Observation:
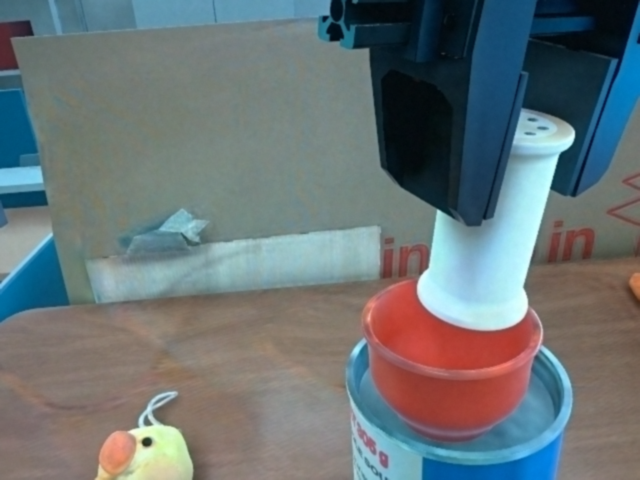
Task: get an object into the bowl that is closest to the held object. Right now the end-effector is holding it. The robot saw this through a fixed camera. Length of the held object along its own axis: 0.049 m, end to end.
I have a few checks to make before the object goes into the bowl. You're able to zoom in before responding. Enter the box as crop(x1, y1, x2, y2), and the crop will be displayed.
crop(270, 150, 580, 460)
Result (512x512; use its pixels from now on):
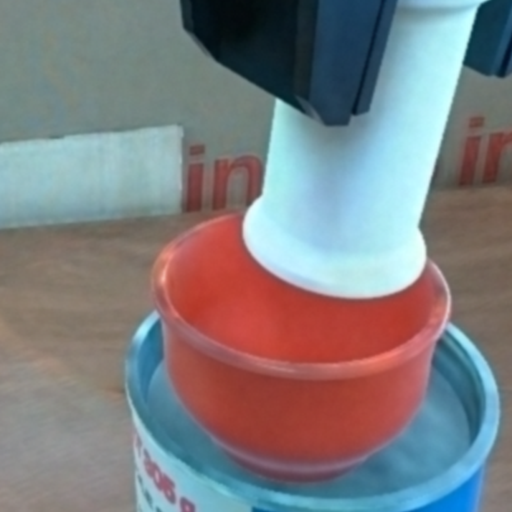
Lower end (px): [331, 242]
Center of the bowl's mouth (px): [295, 277]
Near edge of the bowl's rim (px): [288, 360]
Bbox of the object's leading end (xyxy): [242, 194, 424, 299]
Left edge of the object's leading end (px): [242, 227]
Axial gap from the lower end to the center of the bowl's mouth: 3 mm
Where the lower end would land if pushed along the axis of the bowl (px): [330, 257]
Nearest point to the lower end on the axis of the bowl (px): [296, 261]

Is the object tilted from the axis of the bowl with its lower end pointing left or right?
Left

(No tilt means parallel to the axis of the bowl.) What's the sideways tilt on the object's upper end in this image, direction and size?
Right, 6°

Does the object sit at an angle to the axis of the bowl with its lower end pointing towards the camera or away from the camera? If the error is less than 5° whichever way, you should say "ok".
ok

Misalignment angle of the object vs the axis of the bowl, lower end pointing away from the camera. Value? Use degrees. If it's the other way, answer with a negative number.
4

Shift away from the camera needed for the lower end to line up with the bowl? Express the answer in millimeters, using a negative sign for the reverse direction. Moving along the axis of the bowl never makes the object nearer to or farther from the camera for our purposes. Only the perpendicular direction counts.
-7

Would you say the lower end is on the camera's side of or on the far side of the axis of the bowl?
Far side
